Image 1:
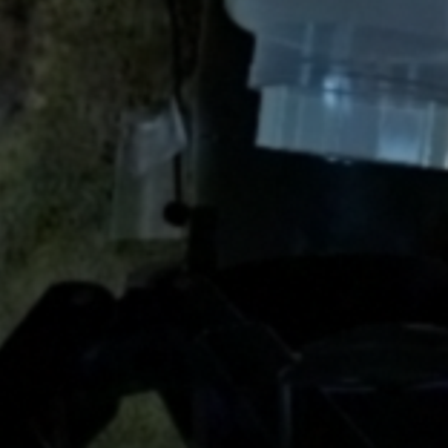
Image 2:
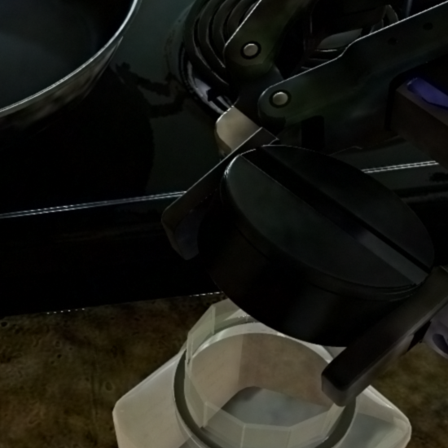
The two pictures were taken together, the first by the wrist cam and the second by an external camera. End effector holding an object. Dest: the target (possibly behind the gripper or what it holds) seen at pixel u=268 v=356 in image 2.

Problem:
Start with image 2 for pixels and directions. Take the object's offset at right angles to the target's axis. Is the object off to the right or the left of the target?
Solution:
It's off to the right.
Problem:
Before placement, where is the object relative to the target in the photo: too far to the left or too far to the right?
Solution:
It's too far to the right.
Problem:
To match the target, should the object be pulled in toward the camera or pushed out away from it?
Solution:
Pulled in
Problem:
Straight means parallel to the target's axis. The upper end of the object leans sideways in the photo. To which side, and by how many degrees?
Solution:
Right, 18°
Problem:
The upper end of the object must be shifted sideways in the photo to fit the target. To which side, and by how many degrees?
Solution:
Left, 18°
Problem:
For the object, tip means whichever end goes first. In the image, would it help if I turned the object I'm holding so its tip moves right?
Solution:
Yes
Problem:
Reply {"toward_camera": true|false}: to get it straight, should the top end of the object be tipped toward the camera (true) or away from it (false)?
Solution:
{"toward_camera": true}
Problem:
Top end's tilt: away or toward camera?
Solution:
away
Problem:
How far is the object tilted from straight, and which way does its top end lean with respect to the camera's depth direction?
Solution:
14 degrees, top end away from the camera
